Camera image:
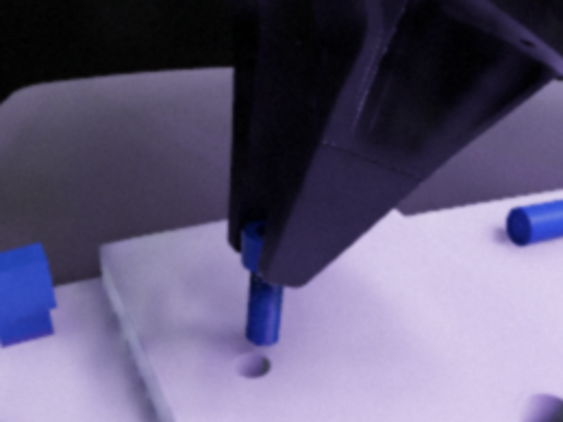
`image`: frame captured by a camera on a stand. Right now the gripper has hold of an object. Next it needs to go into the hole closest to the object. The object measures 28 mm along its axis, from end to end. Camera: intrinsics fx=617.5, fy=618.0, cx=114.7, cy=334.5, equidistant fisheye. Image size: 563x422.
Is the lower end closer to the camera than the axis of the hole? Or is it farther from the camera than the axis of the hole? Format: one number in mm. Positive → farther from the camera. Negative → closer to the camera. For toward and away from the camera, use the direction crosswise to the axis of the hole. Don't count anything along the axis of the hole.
+7.3
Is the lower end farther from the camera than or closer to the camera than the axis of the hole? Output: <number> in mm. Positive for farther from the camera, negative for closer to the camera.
+7.3
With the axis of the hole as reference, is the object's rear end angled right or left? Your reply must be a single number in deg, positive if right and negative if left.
+2
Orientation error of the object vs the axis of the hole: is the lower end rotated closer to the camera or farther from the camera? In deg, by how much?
3° closer
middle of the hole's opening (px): (251, 365)
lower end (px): (262, 337)
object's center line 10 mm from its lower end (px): (264, 302)
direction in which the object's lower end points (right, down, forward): [0.07, 0.83, 0.56]
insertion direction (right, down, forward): [0.12, 0.80, 0.59]
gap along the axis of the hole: 2.6 mm
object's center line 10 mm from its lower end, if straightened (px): (262, 303)
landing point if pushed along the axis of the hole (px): (261, 346)
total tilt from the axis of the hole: 3°
